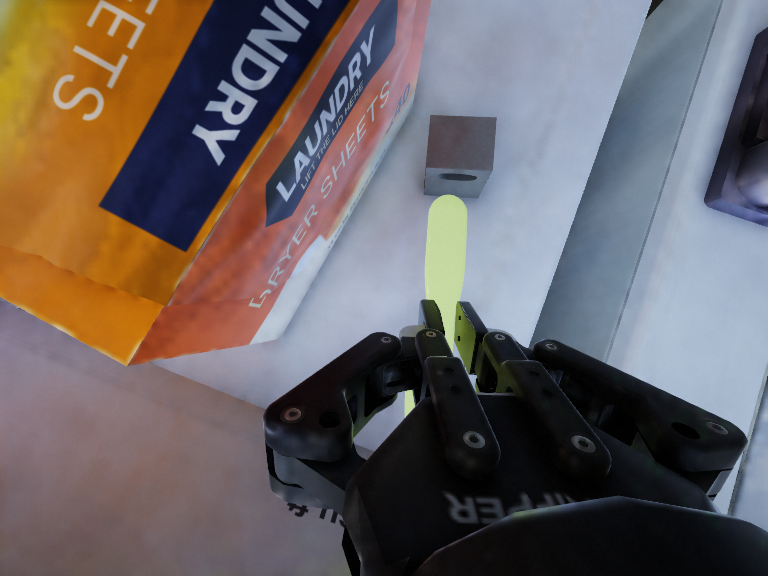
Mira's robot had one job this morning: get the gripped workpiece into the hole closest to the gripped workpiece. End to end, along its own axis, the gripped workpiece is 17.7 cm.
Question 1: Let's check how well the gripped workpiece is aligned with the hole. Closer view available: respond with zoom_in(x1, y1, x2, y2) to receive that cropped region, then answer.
zoom_in(370, 130, 580, 340)
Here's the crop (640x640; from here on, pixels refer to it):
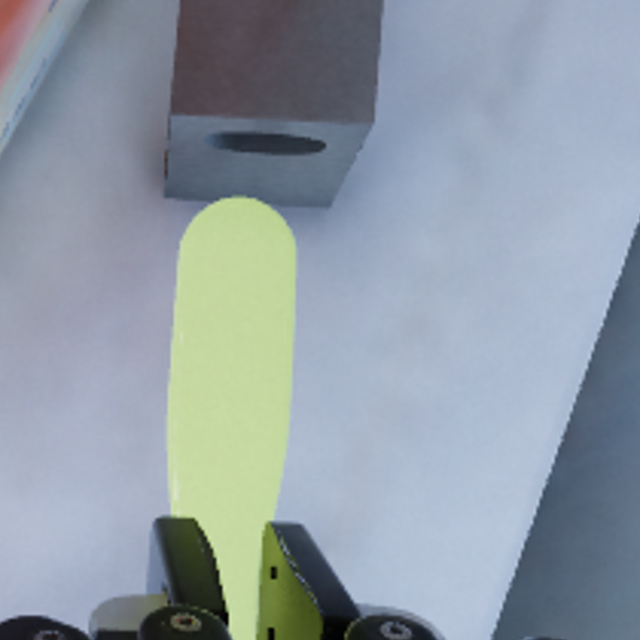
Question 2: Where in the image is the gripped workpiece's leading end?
(241, 198)
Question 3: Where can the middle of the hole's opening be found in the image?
(263, 143)
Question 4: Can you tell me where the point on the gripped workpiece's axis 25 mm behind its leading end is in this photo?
(231, 327)
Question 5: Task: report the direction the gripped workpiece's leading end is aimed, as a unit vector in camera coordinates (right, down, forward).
[0.10, -0.99, 0.10]
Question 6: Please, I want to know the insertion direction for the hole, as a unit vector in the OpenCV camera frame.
[0.10, -0.99, 0.10]
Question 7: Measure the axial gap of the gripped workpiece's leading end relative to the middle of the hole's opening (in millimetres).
12
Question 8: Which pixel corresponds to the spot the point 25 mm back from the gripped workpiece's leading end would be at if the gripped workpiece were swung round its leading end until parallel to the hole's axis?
(230, 328)
